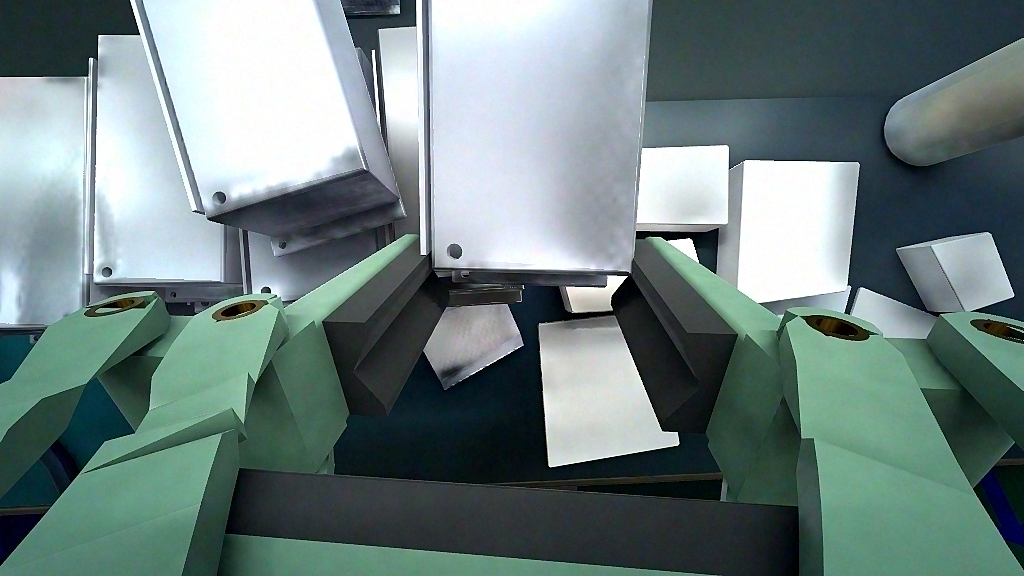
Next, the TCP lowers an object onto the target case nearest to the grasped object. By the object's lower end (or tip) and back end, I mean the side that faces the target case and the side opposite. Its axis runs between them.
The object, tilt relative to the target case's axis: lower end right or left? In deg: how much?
right, 7°
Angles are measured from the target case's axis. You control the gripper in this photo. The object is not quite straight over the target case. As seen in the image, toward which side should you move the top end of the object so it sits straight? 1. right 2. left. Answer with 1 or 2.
1
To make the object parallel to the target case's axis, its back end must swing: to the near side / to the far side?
far side
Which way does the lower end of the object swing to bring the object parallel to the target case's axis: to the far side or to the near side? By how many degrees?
near side, 8°
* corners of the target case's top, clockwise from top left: (375, 26), (502, 17), (523, 264), (395, 275)
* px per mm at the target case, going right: 2.5
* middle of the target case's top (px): (449, 145)
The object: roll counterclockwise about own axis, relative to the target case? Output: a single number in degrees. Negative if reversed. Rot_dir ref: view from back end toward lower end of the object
-6
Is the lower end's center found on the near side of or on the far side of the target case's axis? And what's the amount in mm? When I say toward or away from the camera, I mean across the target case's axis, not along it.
near side, 5.8 mm
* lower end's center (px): (532, 116)
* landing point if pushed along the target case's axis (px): (527, 150)
